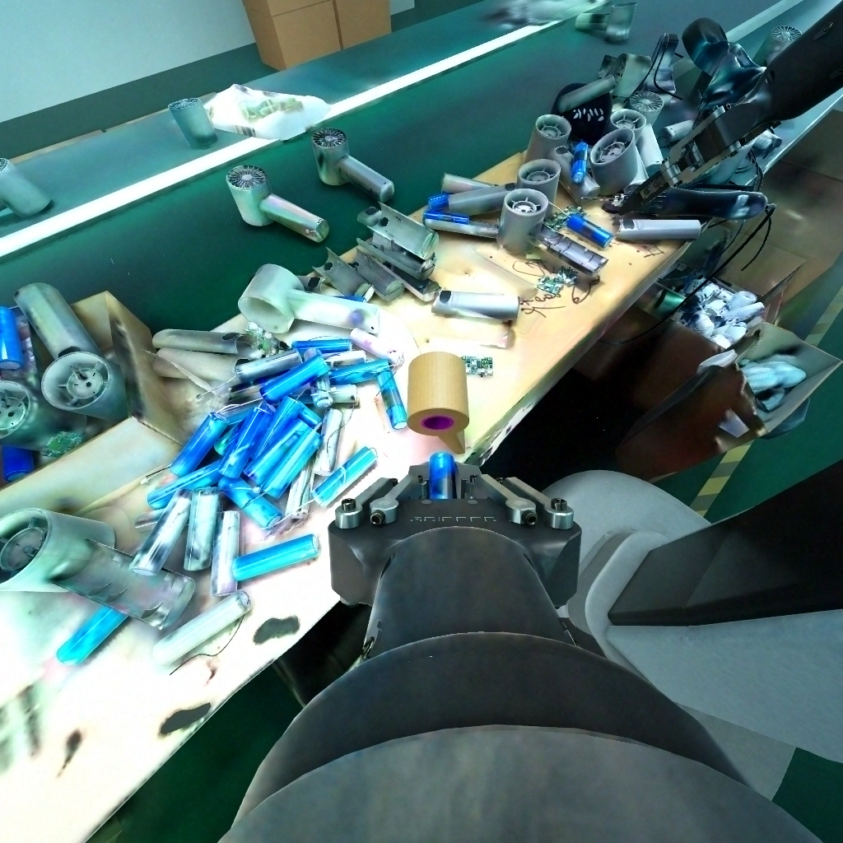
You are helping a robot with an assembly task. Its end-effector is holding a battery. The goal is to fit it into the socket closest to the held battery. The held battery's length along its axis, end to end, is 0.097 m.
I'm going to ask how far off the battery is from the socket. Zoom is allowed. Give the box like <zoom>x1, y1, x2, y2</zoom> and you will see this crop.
<zoom>380, 380, 510, 510</zoom>
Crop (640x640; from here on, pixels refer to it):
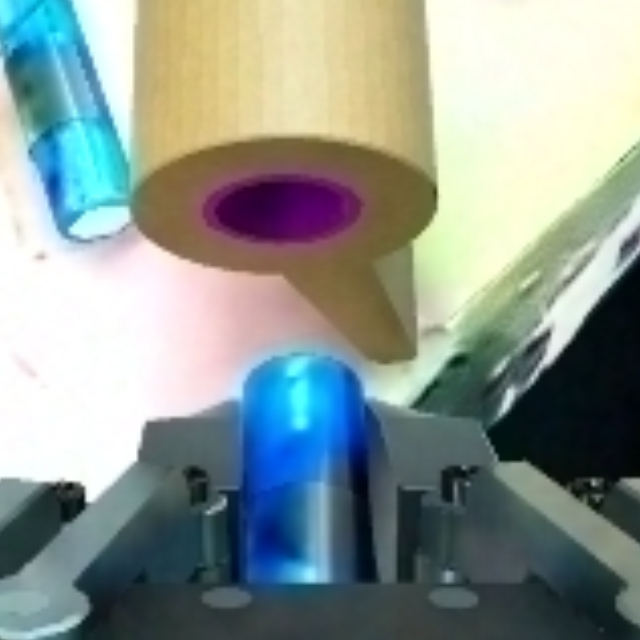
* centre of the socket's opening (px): (282, 212)
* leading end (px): (302, 385)
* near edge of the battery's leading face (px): (301, 349)
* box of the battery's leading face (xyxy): [240, 349, 363, 419]
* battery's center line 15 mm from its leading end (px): (304, 473)
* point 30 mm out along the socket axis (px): (285, 391)
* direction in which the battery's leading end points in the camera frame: [0.02, -0.75, 0.66]
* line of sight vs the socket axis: 63°
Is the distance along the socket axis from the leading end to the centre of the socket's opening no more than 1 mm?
no
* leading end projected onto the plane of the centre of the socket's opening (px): (298, 202)
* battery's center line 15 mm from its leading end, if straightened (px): (304, 484)
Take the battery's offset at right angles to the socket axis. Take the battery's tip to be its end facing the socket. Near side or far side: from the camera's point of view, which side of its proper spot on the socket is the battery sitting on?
Near side
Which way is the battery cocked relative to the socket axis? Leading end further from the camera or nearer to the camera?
further
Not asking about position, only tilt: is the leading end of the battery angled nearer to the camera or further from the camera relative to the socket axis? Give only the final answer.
further
